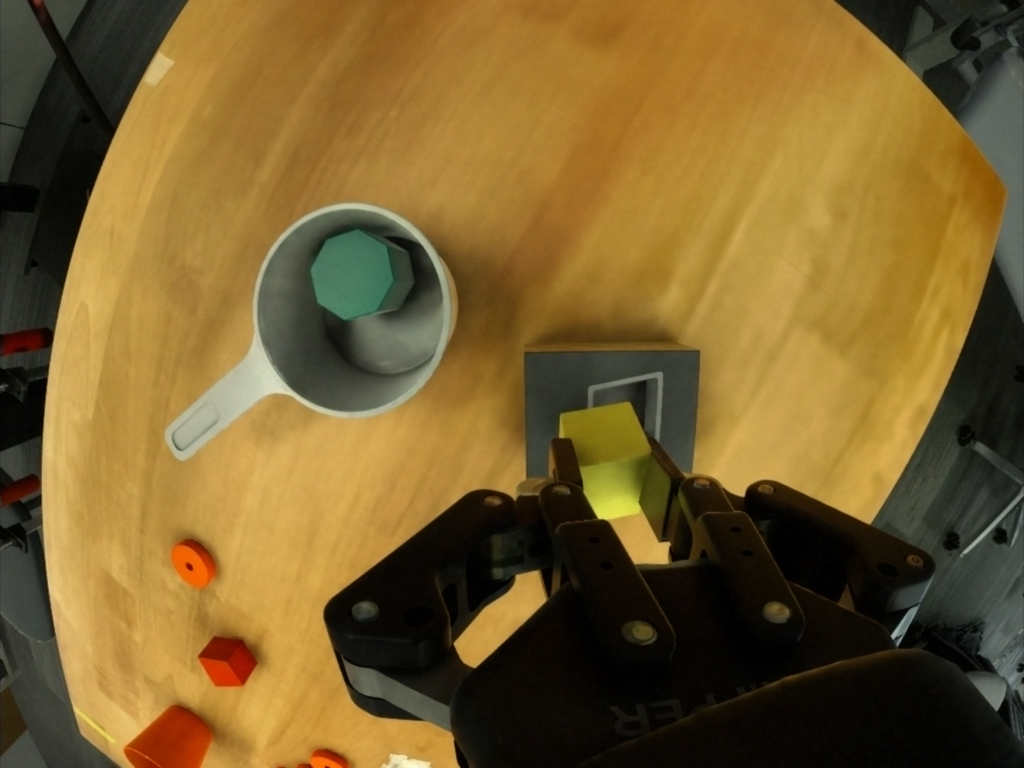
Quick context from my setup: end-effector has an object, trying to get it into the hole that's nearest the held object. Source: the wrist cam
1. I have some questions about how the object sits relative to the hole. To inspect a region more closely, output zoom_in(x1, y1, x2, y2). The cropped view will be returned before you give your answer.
zoom_in(510, 330, 730, 550)
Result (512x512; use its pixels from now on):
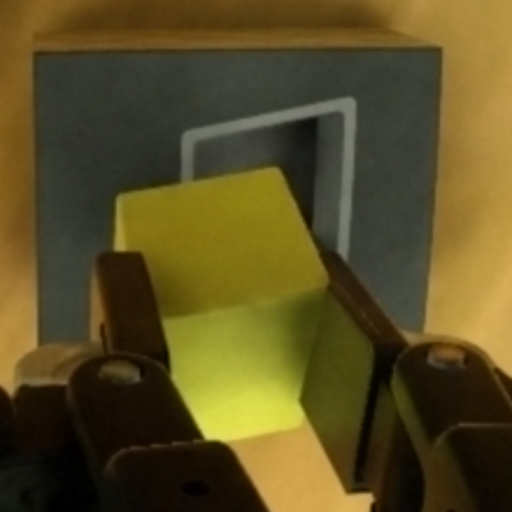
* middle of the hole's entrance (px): [267, 201]
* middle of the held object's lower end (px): [192, 245]
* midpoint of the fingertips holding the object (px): [213, 306]
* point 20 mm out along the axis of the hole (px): [290, 230]
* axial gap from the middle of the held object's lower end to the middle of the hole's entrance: 20 mm
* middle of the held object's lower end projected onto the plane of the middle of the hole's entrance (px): [178, 214]
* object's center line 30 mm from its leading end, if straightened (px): [220, 305]
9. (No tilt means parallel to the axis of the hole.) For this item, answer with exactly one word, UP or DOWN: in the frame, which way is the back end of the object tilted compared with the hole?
DOWN
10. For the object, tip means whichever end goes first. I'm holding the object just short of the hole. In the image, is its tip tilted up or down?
Up
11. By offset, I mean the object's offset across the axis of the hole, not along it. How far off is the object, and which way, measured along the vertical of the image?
2 mm toward the bottom
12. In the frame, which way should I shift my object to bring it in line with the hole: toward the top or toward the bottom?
top
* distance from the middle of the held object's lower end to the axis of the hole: 17 mm
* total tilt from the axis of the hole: 20 degrees
